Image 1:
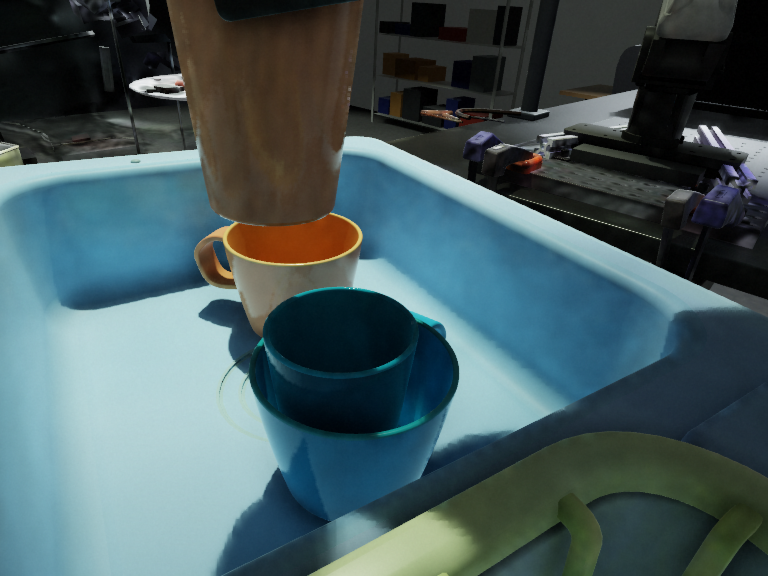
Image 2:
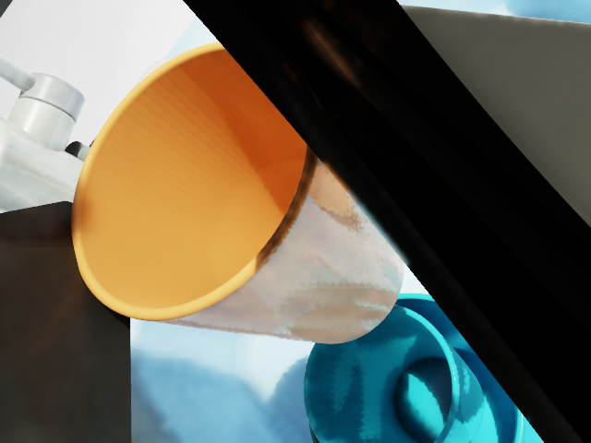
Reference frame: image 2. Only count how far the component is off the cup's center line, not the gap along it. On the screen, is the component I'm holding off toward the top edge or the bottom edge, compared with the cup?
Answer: top
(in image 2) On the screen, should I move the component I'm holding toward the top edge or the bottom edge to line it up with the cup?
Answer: bottom
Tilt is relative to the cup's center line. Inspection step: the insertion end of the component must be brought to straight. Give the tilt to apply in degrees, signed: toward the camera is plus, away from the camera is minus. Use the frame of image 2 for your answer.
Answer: 2.4°
